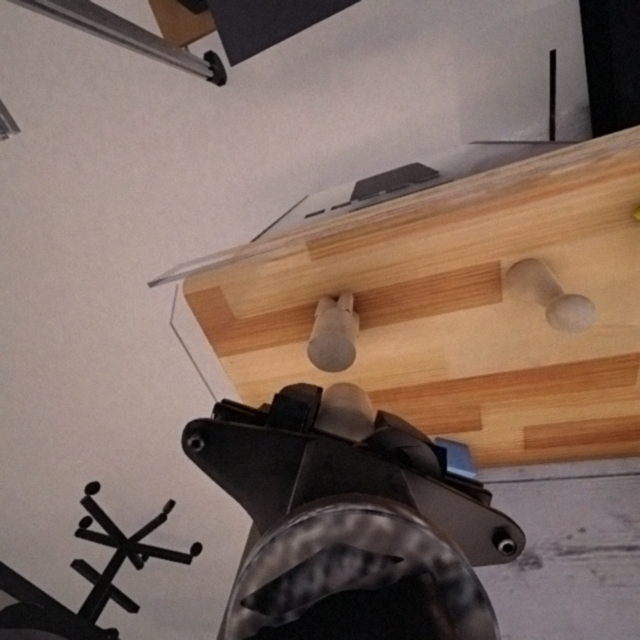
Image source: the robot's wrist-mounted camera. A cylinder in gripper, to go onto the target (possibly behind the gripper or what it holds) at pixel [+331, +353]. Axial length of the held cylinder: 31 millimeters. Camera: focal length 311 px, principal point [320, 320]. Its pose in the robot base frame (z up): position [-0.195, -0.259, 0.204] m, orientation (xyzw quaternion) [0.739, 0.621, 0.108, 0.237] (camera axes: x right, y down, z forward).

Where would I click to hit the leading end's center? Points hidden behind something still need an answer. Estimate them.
[344, 407]
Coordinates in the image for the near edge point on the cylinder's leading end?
[348, 382]
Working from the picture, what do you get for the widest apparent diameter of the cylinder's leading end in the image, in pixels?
54
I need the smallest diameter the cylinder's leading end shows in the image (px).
49
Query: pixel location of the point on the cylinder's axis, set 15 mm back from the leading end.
[343, 420]
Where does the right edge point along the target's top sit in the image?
[356, 356]
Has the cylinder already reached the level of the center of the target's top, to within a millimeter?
no
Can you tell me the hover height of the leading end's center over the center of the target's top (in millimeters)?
22.5
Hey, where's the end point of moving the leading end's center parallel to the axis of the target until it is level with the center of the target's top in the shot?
[347, 380]
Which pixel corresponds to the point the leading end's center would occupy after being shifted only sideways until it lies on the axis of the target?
[326, 378]
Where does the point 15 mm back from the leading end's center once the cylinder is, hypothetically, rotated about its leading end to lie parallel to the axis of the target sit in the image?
[342, 428]
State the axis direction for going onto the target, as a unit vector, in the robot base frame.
[0.00, 0.00, -1.00]
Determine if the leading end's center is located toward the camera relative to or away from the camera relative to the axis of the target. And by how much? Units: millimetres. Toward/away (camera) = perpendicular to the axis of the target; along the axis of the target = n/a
17.9 mm away
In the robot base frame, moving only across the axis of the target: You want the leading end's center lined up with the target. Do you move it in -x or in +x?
-x
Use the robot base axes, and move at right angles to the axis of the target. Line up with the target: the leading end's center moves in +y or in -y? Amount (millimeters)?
6.1 mm -y
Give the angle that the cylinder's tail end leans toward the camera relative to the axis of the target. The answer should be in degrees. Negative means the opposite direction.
19
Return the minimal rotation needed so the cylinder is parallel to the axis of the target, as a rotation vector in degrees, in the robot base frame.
[5, 19, 0]
